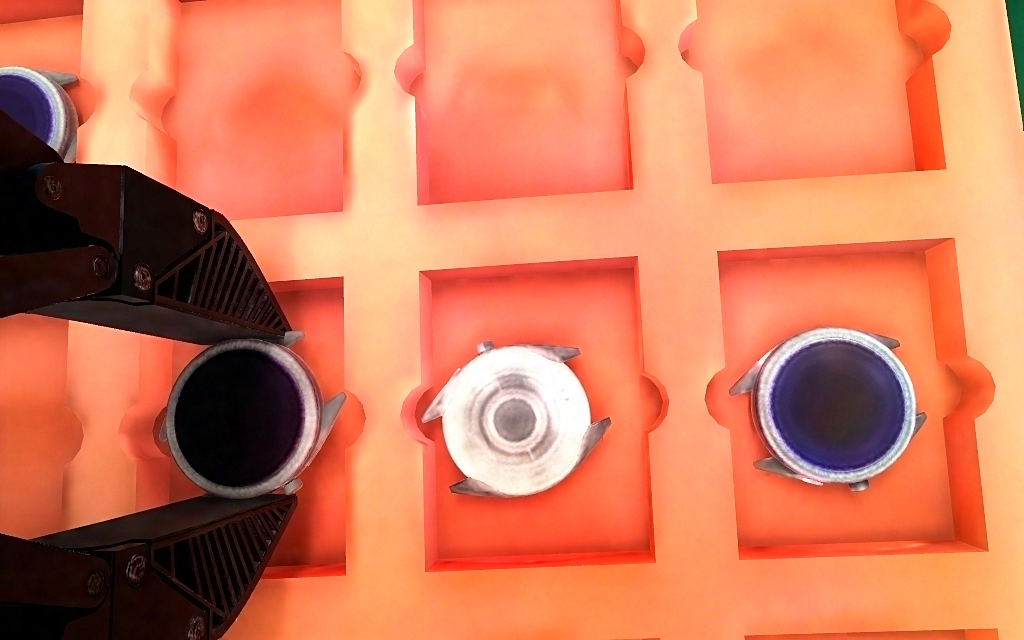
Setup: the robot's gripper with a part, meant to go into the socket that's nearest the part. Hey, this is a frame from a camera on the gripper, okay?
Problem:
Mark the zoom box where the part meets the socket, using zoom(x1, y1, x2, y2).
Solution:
zoom(50, 50, 640, 640)
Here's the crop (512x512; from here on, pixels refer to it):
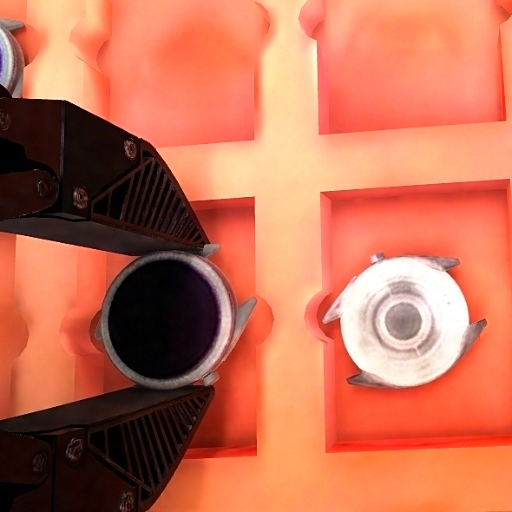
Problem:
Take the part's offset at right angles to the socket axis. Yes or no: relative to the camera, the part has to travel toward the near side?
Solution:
No
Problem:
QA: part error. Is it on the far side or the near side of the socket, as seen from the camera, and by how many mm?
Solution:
Near side, 5 mm
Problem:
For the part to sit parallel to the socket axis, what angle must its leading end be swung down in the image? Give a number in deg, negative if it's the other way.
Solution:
-1
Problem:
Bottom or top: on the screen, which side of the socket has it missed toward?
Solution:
top
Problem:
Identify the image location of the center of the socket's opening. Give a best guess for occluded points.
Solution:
x=165, y=328
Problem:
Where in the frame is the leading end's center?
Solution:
x=178, y=318
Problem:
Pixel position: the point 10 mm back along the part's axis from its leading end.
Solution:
x=163, y=318
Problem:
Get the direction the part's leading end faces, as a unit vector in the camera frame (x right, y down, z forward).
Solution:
[0.09, 0.13, 0.99]
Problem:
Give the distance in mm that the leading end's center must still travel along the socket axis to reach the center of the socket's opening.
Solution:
2 mm
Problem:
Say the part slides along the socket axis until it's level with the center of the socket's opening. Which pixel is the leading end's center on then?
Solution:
x=181, y=318
